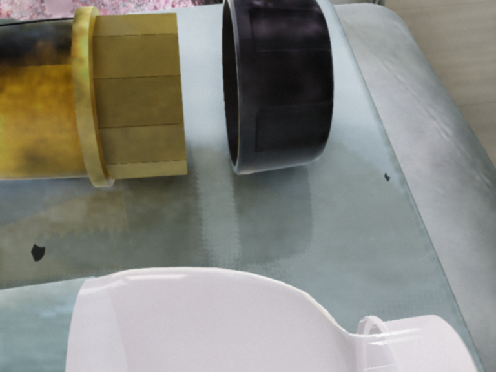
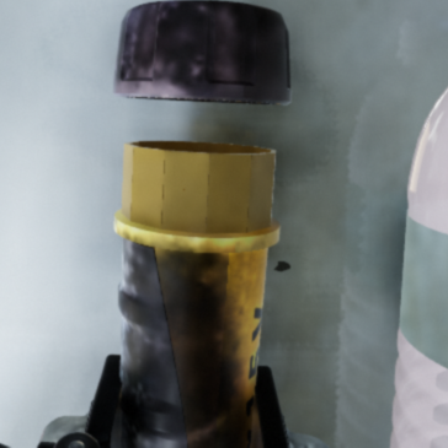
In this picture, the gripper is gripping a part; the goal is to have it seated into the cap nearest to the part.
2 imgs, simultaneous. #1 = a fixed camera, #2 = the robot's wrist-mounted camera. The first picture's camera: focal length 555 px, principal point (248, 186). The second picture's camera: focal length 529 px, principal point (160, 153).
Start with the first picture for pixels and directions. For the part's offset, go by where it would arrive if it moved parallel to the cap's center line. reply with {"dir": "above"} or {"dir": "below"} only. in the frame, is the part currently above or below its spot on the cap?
{"dir": "below"}
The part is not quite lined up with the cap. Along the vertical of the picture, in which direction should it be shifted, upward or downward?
Upward
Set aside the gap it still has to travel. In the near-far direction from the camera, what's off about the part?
It's too far from the camera.
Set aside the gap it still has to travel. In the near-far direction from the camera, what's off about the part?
It's too far from the camera.
